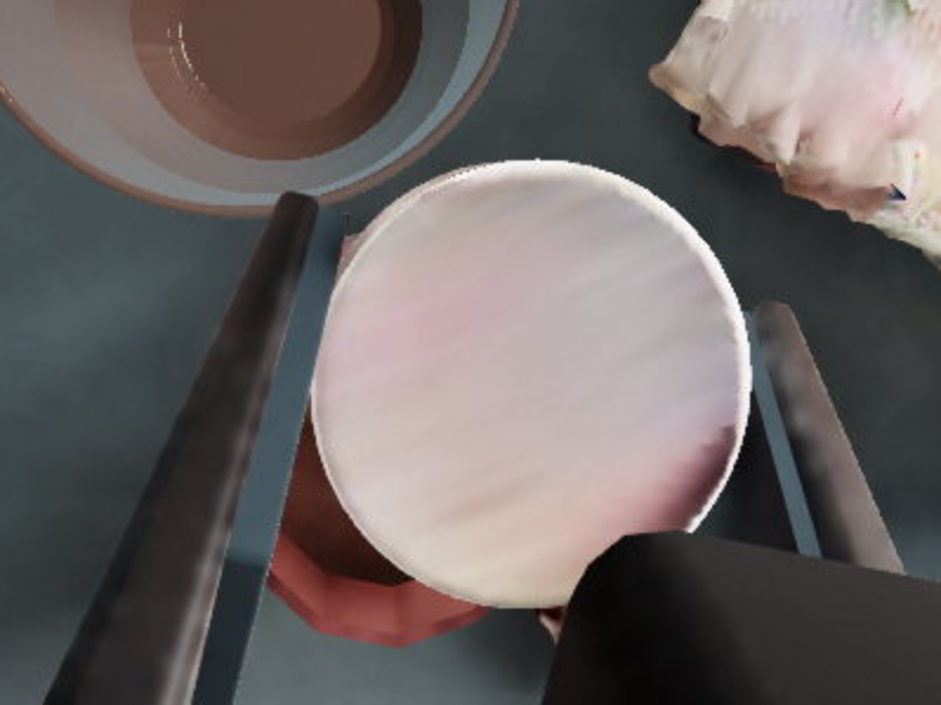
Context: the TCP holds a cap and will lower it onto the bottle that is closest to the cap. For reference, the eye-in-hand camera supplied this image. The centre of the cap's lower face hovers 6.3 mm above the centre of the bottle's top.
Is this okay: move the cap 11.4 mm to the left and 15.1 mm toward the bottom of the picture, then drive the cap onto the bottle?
Yes. It's already straight, so go ahead.
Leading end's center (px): (510, 352)
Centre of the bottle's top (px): (399, 485)
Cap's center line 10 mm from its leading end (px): (525, 368)
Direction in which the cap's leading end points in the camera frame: [-0.17, 0.03, 0.98]
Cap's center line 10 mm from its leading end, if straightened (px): (524, 367)
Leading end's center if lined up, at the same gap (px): (402, 500)
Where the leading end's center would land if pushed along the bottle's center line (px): (502, 344)
